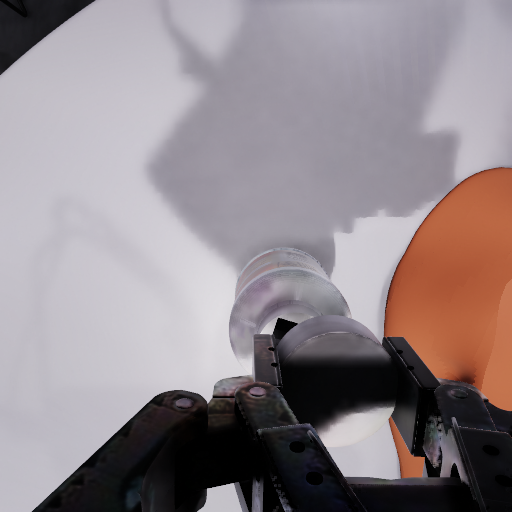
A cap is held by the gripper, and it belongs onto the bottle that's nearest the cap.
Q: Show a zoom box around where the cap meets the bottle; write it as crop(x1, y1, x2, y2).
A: crop(200, 260, 430, 490)
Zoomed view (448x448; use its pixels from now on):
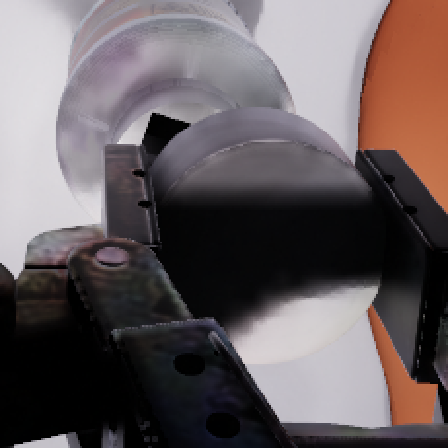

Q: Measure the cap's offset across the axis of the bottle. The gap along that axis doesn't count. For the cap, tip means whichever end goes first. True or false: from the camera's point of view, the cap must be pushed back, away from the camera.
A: True

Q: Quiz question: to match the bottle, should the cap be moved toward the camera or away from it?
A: Away from it

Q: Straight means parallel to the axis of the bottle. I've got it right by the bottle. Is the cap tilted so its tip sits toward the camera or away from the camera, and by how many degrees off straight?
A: Tip toward the camera, 4°
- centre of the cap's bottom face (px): (249, 213)
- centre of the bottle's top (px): (184, 174)
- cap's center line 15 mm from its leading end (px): (267, 255)
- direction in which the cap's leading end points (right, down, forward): [-0.04, -0.22, 0.98]
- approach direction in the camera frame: [0.00, -0.16, 0.99]
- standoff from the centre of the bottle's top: 29.6 mm
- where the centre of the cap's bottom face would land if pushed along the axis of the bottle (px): (229, 156)
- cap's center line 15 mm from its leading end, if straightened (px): (262, 251)
